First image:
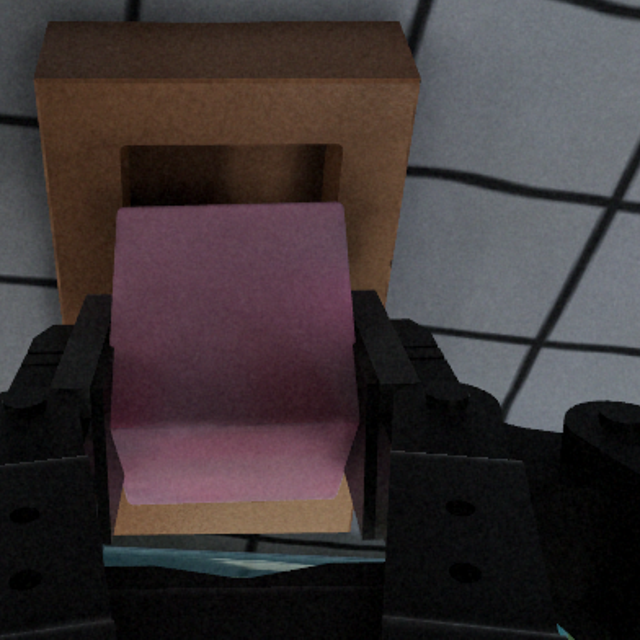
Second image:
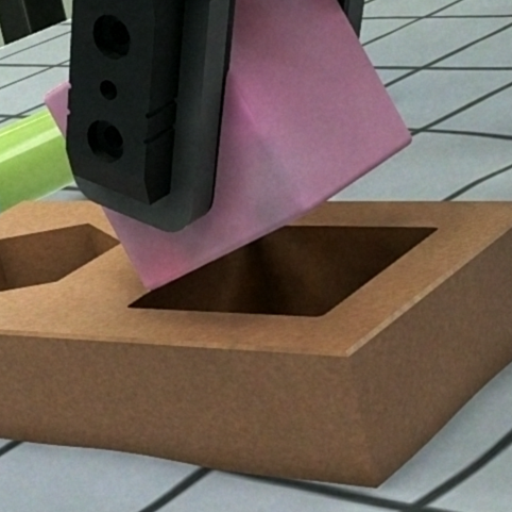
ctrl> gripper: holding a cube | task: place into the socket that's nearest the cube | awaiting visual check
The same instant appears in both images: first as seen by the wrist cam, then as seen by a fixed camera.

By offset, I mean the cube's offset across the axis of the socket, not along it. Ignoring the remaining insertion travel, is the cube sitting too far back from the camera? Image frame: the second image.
No.
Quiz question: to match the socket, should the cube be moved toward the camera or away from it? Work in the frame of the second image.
Away from it
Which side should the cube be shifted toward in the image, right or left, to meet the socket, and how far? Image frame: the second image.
Left, 1.4 mm
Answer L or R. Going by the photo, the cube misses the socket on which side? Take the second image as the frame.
R
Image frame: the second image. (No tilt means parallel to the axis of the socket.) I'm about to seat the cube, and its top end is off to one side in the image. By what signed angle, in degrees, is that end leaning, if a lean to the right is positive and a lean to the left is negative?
-17°
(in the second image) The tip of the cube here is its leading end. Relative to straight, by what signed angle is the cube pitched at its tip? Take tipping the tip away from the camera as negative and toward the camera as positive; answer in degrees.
+13°
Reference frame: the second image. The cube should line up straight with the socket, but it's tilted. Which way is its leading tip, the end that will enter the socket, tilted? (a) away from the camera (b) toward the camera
b
